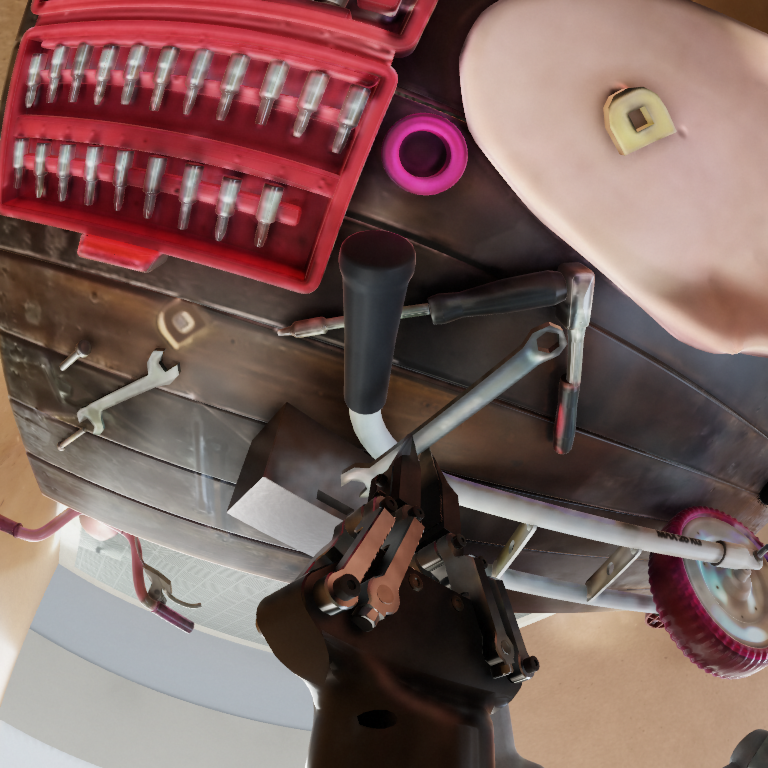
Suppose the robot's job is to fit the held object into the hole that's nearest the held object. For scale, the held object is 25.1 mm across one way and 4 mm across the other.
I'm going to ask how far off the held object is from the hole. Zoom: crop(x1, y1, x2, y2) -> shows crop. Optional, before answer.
crop(260, 360, 460, 560)
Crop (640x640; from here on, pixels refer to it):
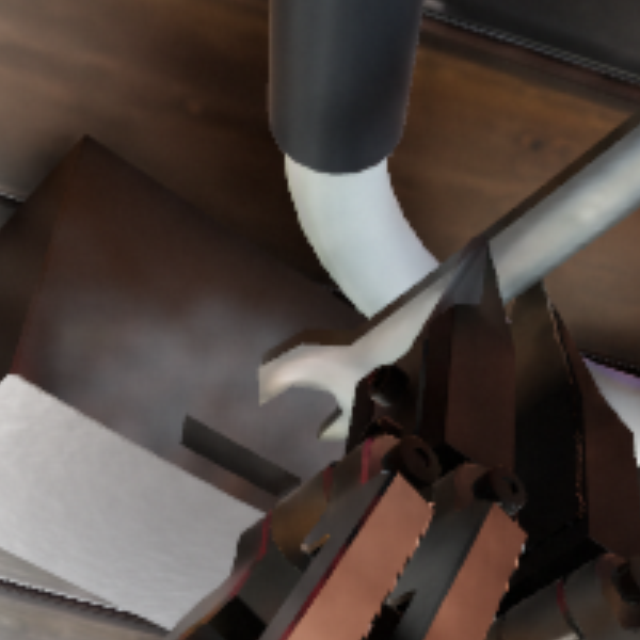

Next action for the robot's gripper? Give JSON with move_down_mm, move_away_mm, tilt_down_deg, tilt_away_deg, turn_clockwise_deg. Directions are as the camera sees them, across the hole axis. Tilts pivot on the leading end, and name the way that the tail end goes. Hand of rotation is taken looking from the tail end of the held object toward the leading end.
{"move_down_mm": 1.9, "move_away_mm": -1.9, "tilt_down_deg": -2, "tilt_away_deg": 6, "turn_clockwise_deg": -7}

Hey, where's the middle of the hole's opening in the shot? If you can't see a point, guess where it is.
(243,462)

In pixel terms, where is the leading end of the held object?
(289,415)

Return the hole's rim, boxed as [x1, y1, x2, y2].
[180, 413, 301, 509]

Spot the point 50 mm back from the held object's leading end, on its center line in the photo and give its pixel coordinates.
(470,288)

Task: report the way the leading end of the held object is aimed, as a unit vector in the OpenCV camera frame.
[-0.65, 0.58, 0.50]

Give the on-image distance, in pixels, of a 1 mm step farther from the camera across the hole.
3.3

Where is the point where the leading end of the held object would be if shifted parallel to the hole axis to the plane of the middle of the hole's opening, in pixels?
(242,451)

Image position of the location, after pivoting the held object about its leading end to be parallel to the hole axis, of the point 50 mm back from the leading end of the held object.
(477,269)
